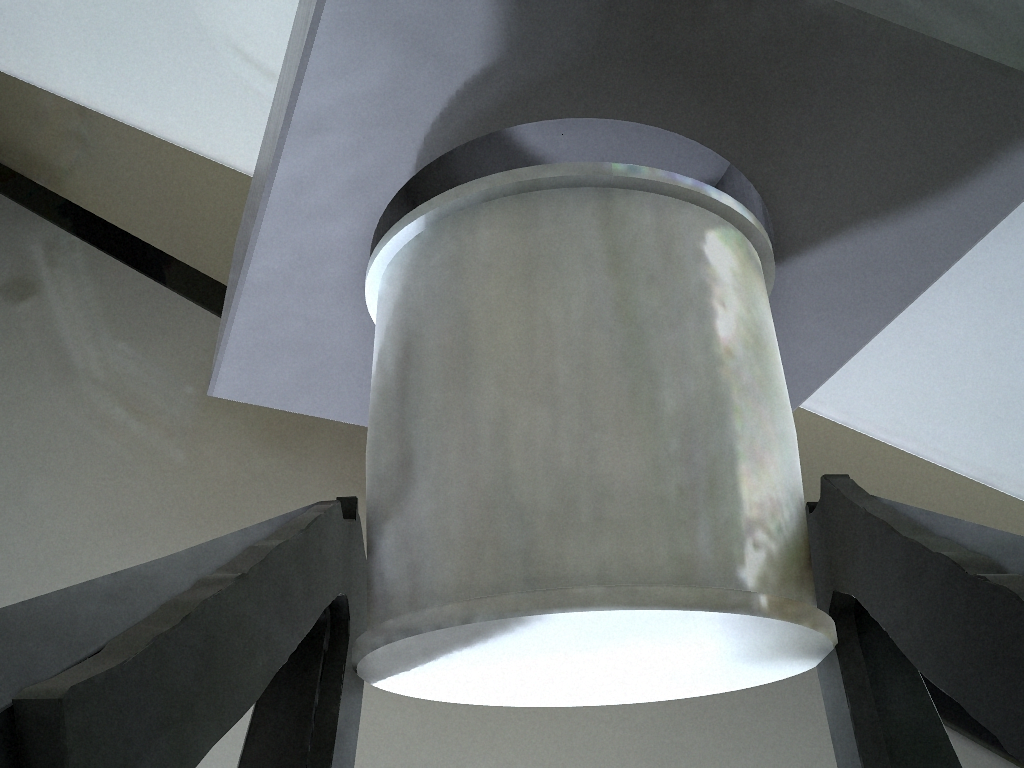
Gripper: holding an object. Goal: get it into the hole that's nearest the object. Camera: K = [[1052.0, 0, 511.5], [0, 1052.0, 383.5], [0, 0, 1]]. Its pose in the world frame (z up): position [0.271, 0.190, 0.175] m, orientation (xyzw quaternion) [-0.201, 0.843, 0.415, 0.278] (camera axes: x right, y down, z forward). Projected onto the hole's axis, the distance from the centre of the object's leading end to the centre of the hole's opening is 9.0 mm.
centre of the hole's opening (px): [570, 274]
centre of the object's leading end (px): [568, 285]
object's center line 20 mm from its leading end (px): [577, 437]
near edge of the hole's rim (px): [562, 118]
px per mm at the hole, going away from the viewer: 5.0
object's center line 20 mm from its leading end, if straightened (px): [576, 424]
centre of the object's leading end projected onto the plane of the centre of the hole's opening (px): [565, 230]
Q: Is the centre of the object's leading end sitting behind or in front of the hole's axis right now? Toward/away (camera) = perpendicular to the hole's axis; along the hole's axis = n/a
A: in front
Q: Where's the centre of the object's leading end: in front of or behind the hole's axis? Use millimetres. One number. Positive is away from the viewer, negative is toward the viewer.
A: -8.4
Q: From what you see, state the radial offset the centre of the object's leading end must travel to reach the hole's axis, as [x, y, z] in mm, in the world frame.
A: [-1.5, 8.2, -1.3]
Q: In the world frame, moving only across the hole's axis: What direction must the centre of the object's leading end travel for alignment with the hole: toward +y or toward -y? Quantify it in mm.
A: +y, 8.2 mm
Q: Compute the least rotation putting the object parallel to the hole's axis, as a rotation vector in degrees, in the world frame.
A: [7, 2, 6]
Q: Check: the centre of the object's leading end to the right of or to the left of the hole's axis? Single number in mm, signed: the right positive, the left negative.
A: -0.4
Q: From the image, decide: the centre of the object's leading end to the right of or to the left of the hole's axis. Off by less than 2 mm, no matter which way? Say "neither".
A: neither
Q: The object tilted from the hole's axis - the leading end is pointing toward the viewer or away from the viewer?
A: toward
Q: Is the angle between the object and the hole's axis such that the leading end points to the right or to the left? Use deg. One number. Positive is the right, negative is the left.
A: 0
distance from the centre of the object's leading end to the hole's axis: 8.4 mm
